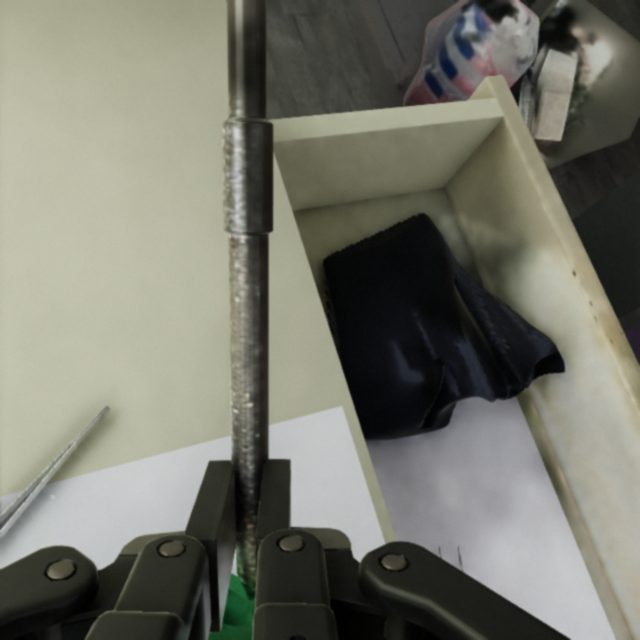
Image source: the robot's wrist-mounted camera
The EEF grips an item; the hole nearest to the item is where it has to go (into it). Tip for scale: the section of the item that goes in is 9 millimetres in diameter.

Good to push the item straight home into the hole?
No. Swing the item's back end 24.4° to the right and 9.9° away from the viewer, pivoting on its leading end. Move the item 5 mm to the left and 6 mm toward the viewer. Then guide it straight in.
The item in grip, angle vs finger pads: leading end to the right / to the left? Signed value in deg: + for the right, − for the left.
-0.1
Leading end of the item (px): (251, 599)
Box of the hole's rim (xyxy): [199, 585, 251, 626]
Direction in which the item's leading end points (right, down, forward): [-0.02, 0.97, 0.22]
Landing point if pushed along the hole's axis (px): (249, 602)
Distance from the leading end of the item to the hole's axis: 8 mm
